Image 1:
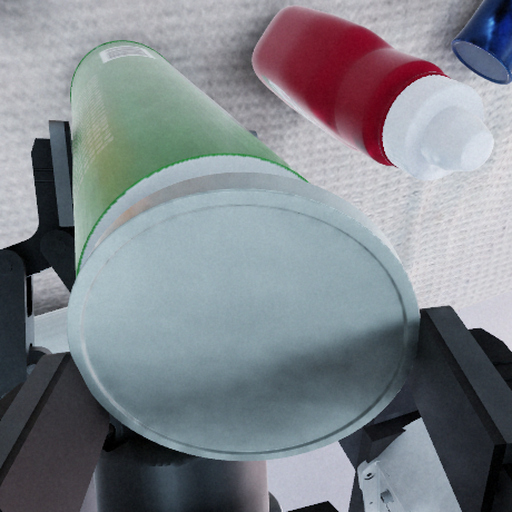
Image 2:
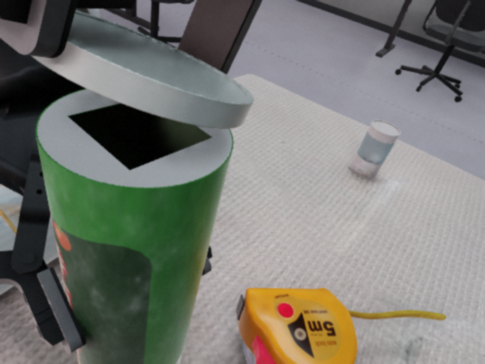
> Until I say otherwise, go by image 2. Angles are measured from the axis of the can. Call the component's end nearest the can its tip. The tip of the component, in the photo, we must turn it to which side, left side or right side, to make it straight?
right
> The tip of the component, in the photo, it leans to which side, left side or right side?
left
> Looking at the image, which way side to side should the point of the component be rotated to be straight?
Right
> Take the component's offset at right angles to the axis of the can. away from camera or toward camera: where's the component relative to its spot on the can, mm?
toward camera, 1.3 mm
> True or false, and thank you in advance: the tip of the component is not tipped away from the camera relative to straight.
True
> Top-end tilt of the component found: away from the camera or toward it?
The top end is tilted 11° away from the camera.
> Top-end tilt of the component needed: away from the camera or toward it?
The top end needs tilting 11° toward the camera.
